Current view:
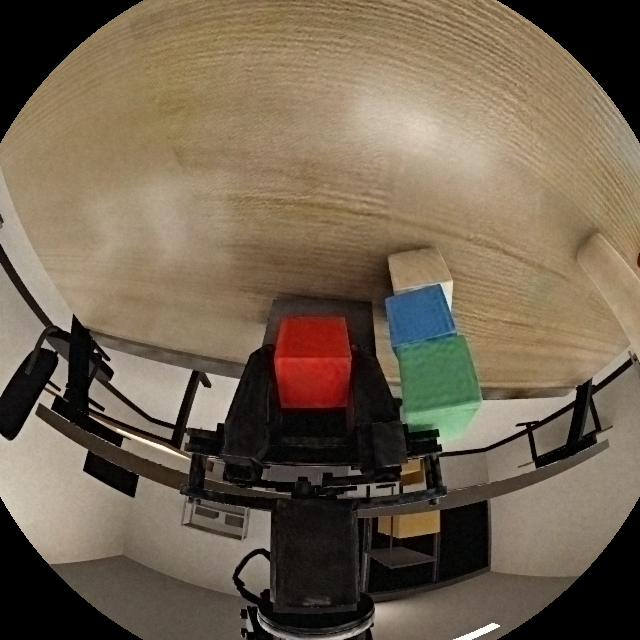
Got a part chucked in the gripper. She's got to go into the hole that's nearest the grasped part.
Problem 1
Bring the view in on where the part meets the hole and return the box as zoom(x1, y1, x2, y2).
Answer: zoom(240, 290, 420, 470)
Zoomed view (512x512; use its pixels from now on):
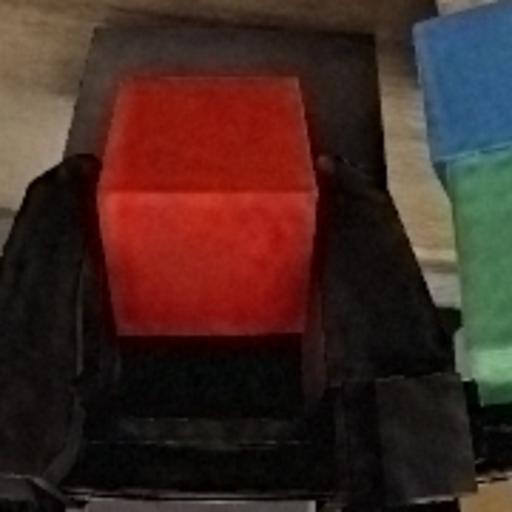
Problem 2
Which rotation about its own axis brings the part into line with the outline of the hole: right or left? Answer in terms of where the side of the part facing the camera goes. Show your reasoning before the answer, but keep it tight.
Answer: Across its leading end, its midline runs from [122, 270] to [298, 266]
Matched to the hole, that would run from [123, 265] to [299, 271]
So it's rolled about 5° right
So: left
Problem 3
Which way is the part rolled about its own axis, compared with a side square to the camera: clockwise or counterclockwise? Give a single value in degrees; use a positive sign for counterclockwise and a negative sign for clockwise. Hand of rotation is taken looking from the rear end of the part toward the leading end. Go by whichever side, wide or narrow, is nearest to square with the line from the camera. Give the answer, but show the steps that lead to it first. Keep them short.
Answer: Across its leading end, its midline runs from [122, 270] to [298, 266]
Square to the camera, that would run from [121, 273] to [298, 263]
So it's rolled about 3° clockwise
So: -3
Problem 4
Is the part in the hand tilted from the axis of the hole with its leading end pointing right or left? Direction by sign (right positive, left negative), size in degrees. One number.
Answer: -4
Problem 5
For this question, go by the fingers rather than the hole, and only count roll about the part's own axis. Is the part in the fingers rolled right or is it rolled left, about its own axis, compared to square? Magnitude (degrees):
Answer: 0 deg
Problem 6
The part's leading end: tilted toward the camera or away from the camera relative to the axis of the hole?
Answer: toward
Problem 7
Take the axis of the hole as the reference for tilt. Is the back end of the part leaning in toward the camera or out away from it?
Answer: away
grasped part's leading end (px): [210, 269]
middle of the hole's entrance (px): [169, 289]
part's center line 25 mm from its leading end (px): [203, 150]
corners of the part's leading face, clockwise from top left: [130, 213], [292, 209], [306, 334], [112, 337]
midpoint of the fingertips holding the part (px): [209, 191]
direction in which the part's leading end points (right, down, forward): [0.03, 0.86, 0.51]
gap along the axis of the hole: 7.1 mm
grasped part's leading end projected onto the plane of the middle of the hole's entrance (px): [212, 286]
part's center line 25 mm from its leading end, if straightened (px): [200, 192]
